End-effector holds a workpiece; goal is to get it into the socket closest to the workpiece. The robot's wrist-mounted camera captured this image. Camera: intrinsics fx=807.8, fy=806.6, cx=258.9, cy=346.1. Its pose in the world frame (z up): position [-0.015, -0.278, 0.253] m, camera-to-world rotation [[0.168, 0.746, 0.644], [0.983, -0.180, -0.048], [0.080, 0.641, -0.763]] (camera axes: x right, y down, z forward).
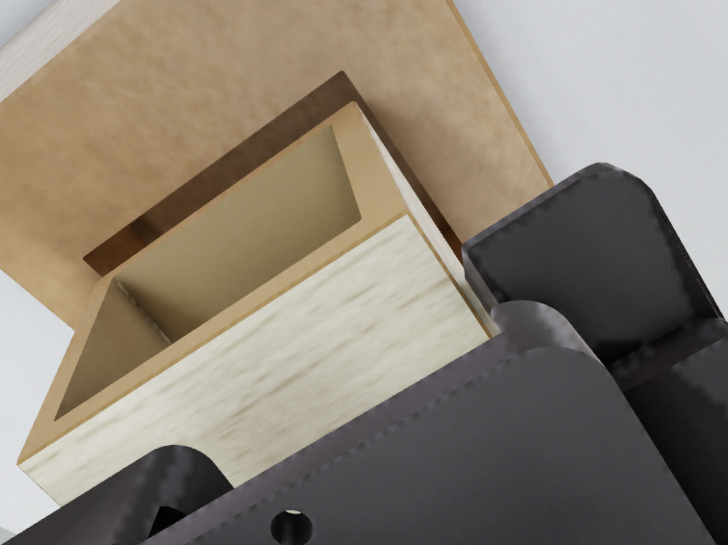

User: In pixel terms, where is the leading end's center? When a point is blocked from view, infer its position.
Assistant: [308, 313]
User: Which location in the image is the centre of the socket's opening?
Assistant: [296, 275]
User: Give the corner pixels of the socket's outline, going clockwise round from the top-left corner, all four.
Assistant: [81, 258], [342, 69], [495, 291], [264, 424]
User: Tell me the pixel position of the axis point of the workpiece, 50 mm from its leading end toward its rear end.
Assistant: [319, 409]
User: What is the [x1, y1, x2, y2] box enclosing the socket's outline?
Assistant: [81, 69, 495, 424]
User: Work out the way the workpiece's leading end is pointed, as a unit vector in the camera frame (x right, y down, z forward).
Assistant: [0.00, -0.47, 0.88]
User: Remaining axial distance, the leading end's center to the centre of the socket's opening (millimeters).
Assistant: 13.0 mm
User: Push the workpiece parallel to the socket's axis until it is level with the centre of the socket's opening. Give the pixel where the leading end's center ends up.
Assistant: [302, 285]
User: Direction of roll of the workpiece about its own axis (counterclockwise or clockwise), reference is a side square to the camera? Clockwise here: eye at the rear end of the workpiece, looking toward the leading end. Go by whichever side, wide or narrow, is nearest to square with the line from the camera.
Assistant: Counterclockwise
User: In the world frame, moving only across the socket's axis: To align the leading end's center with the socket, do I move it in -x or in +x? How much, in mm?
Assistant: -x, 3.9 mm
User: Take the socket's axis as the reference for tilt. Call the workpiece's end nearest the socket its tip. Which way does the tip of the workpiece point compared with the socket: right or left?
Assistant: Right
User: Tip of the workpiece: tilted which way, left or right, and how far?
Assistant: 2° to the right
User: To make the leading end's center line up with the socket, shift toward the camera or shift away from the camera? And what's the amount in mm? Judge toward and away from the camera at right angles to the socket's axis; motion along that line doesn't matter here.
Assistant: Toward, 4.0 mm
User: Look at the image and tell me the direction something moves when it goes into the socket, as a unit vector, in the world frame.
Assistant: [0.00, 0.00, -1.00]
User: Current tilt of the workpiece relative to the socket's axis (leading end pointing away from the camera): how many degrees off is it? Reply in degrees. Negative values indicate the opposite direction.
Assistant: 12
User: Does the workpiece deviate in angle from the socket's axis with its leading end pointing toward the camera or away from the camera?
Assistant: Away
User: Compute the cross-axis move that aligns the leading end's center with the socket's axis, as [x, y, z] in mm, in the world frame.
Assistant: [-3.9, -1.2, 0.0]
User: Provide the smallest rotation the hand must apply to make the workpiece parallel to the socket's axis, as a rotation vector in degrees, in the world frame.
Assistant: [-3, 12, 0]
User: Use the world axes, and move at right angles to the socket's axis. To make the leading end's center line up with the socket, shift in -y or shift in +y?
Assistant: -y
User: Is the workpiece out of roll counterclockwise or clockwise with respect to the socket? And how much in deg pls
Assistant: Clockwise, 1°
